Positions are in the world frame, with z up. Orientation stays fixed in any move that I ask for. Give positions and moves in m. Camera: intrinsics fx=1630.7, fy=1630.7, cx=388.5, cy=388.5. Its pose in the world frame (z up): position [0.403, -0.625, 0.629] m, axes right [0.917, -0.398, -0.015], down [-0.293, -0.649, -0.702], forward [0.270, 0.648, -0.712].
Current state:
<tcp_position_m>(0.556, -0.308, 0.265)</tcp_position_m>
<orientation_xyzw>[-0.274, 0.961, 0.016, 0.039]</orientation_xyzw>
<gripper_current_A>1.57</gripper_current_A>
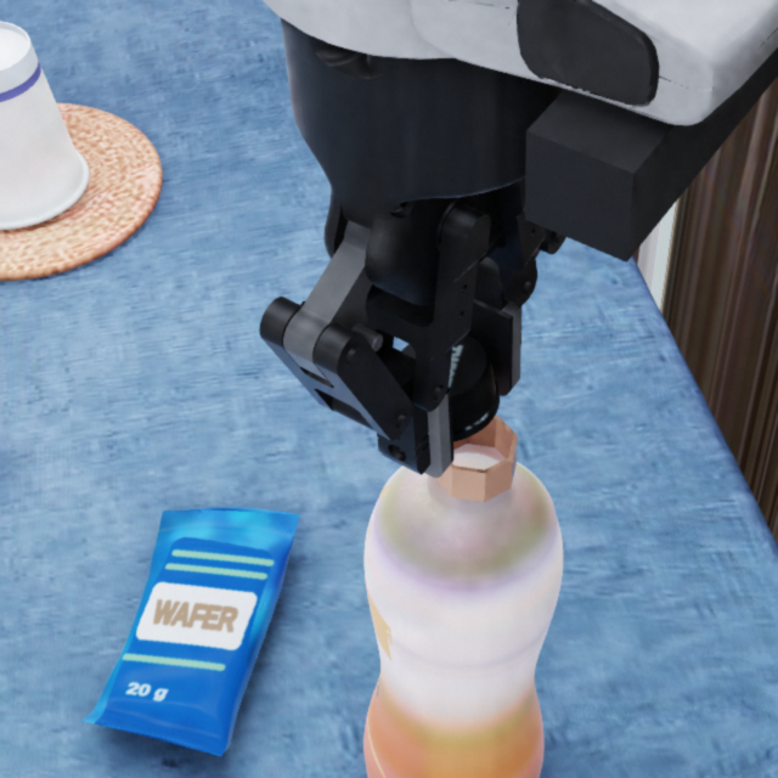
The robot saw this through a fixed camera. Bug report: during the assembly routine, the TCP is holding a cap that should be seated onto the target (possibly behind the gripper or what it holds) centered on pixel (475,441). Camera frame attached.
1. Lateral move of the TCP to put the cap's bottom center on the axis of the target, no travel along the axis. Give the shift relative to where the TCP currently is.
(0.009, -0.002, 0.000)
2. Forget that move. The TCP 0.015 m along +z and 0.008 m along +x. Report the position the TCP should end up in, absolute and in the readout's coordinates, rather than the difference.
(0.564, -0.308, 0.280)
